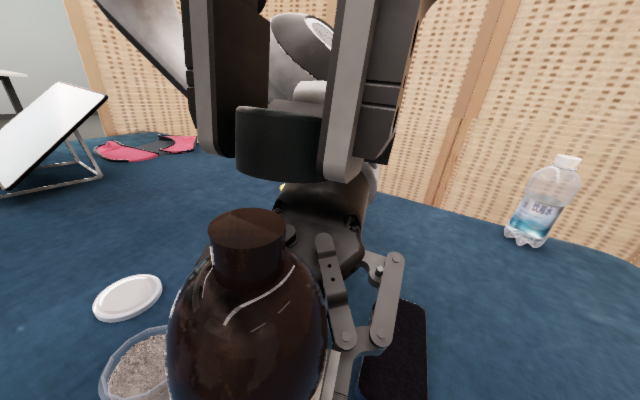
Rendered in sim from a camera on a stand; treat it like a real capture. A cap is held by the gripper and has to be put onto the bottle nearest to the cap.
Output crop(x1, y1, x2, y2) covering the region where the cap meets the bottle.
crop(160, 110, 380, 330)
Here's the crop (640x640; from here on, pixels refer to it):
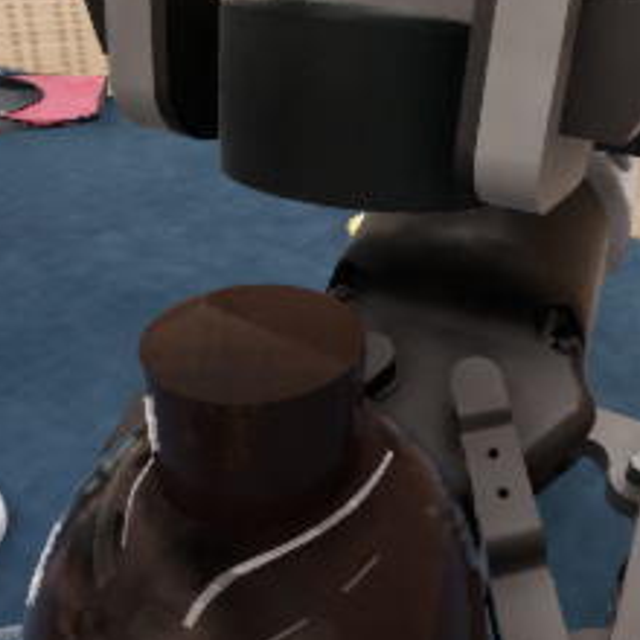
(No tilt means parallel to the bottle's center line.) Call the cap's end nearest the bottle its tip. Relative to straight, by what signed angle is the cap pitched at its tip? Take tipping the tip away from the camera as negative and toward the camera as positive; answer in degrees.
+7°
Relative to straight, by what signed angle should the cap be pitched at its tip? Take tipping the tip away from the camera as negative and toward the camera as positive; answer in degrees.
-7°
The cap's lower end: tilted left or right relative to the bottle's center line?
Left
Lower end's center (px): [367, 174]
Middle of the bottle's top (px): [257, 334]
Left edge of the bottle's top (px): [139, 339]
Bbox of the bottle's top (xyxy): [137, 283, 365, 404]
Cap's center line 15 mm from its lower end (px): [380, 16]
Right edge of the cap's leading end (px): [501, 184]
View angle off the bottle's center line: 57 degrees
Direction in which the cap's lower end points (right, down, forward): [-0.13, 0.94, 0.32]
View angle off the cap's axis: 78 degrees
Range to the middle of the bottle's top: 7.9 cm
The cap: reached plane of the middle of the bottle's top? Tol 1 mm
No
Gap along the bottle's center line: 19.6 mm
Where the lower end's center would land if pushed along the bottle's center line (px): [363, 339]
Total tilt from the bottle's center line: 8 degrees
